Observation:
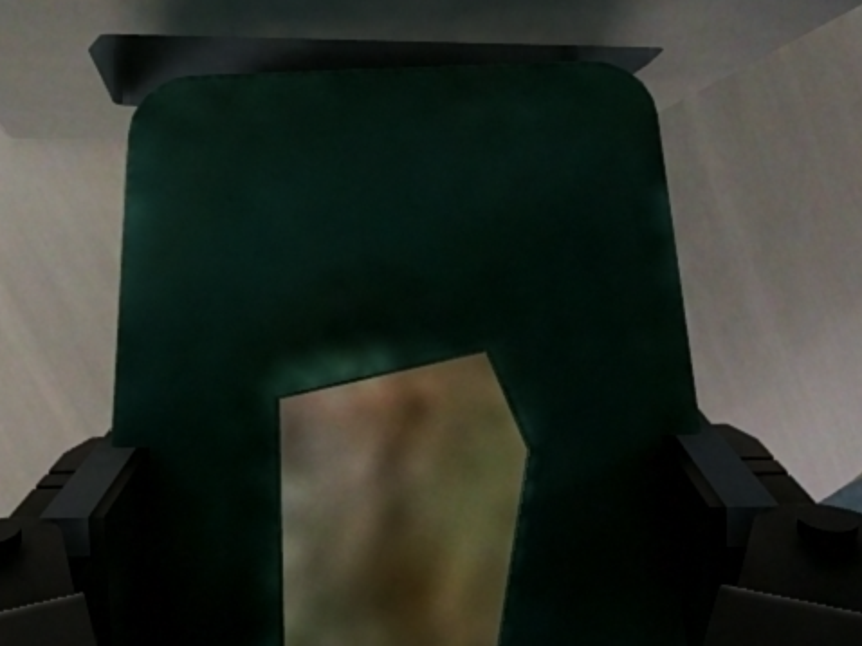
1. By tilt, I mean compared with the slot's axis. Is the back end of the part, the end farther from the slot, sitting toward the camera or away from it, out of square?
Toward the camera

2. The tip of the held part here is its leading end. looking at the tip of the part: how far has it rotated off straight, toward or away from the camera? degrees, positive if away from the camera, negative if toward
+8°

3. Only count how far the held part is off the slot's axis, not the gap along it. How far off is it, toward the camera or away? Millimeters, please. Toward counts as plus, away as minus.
-4 mm

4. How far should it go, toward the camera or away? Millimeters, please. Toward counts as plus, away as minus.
+4 mm

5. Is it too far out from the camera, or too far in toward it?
Too far out from the camera, 4 mm.

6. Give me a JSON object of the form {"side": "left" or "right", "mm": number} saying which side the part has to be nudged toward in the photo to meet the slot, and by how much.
{"side": "left", "mm": 2}

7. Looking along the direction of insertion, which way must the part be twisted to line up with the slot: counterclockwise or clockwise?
clockwise
